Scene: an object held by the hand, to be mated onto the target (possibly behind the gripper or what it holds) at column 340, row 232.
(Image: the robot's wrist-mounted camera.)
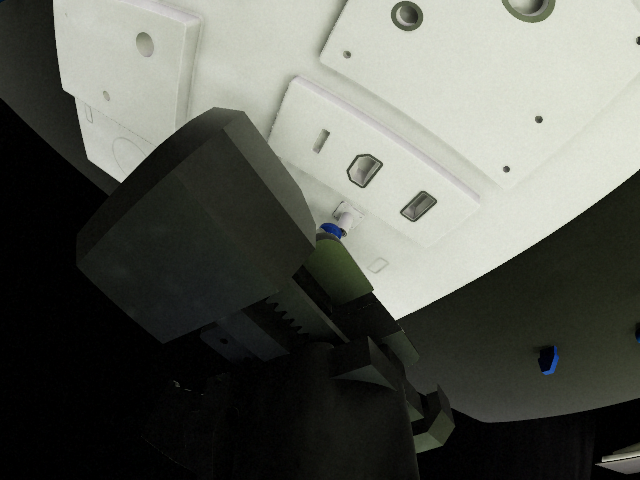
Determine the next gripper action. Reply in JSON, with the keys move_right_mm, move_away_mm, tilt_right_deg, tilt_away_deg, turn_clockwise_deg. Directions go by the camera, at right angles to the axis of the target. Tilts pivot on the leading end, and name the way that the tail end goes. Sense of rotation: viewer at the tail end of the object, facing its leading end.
{"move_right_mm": 5.6, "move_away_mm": 4.5, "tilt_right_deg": -1, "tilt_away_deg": 4, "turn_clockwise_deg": 0}
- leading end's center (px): (330, 231)
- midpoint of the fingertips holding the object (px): (324, 243)
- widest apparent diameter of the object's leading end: 24 px
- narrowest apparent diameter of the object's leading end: 16 px
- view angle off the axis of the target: 50 deg
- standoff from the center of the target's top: 5.7 mm
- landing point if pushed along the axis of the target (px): (334, 224)
